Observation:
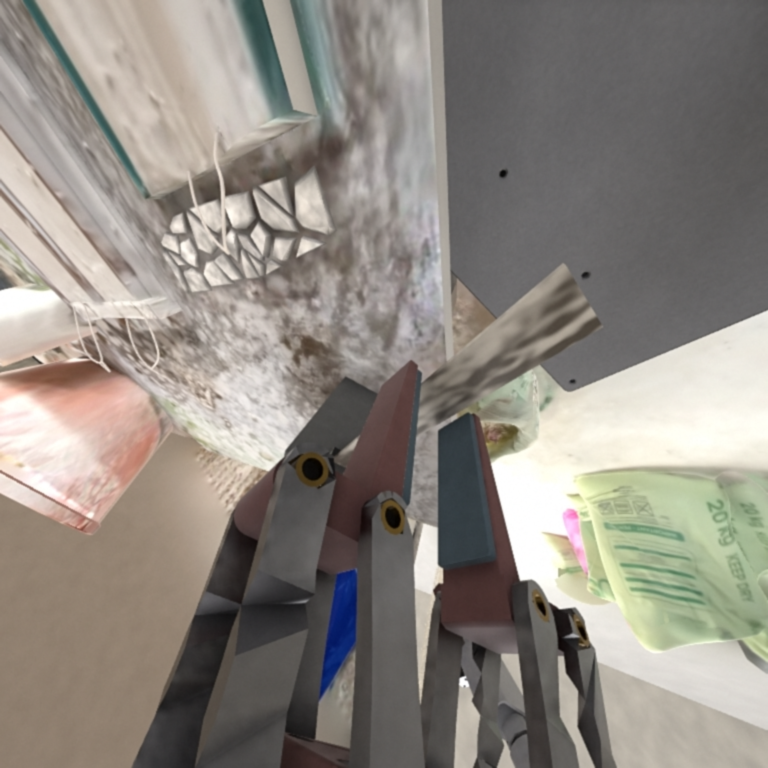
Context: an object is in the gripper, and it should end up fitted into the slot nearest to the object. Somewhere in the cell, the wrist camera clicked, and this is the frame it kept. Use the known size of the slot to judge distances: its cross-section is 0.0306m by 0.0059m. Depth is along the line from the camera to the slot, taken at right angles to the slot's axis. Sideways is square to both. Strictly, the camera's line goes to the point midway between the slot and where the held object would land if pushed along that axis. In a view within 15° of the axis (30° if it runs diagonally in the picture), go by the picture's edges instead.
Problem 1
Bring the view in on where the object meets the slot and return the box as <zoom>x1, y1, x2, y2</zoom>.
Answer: <zoom>260, 320, 490, 550</zoom>
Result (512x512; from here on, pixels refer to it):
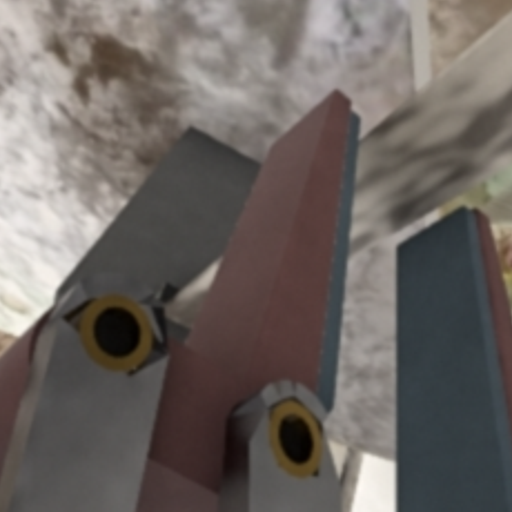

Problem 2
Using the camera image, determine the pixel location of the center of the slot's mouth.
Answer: (206, 315)

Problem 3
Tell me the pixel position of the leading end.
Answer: (188, 326)

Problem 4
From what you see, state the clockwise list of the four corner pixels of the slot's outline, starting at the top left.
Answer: (165, 281), (256, 332), (248, 349), (155, 297)

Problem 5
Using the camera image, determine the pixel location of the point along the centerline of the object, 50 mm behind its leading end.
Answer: (307, 243)

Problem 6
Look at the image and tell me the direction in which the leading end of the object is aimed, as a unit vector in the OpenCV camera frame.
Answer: [-0.63, 0.56, 0.53]

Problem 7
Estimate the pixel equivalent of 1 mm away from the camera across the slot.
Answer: 3.2

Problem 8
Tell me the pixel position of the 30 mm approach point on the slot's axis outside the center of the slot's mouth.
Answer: (234, 264)

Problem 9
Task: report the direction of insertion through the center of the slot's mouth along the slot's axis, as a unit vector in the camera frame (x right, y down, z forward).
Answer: [-0.32, 0.64, 0.69]

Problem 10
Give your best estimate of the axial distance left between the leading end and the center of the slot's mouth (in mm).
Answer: 2 mm

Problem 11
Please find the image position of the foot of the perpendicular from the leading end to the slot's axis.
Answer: (208, 311)

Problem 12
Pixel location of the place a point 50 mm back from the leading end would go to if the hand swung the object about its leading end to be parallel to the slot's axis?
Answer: (237, 231)

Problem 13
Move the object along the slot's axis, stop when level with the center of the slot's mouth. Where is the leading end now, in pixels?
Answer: (186, 329)

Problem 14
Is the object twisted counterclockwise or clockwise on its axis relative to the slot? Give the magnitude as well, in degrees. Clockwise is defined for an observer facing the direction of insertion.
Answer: Counterclockwise, 28°

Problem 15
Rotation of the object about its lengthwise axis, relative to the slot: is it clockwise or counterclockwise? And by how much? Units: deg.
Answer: Counterclockwise, 28°

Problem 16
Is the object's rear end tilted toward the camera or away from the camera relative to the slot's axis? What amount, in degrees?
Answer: Away, 11°

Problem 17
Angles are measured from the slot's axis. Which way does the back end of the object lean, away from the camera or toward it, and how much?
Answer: Away from the camera, 11 degrees.

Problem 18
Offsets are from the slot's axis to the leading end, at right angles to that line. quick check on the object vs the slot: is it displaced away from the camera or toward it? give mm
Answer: toward the camera, 7 mm

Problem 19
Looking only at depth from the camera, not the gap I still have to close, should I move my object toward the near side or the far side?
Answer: Toward the far side.

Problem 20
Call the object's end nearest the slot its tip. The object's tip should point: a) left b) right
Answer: b

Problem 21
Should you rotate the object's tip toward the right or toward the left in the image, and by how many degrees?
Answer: Toward the right, 18°

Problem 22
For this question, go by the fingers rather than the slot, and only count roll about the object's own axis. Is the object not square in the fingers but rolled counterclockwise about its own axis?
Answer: Yes
